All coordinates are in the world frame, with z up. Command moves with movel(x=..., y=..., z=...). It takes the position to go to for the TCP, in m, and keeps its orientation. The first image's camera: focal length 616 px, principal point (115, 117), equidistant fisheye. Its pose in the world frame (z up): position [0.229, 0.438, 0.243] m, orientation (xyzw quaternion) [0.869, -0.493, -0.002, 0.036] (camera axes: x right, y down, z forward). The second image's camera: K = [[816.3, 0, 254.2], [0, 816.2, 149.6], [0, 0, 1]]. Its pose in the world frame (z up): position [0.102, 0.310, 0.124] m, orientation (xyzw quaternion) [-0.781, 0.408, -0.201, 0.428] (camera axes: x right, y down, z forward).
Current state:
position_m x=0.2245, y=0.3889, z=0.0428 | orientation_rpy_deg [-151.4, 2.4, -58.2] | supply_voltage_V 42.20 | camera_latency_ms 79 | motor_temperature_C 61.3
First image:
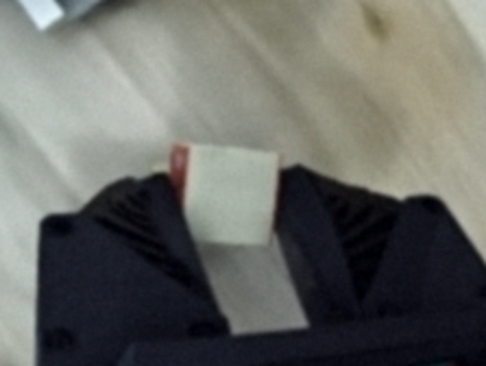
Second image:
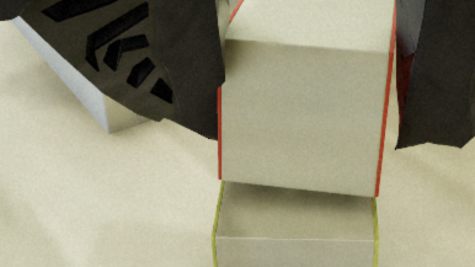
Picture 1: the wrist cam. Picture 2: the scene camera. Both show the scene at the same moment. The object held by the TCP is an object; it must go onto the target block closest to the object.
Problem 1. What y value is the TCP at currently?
0.3889
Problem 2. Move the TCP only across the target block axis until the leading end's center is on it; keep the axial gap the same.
movel(x=0.2155, y=0.3853, z=0.0428)
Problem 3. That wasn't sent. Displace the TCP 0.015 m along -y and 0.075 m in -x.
movel(x=0.1495, y=0.3739, z=0.0428)
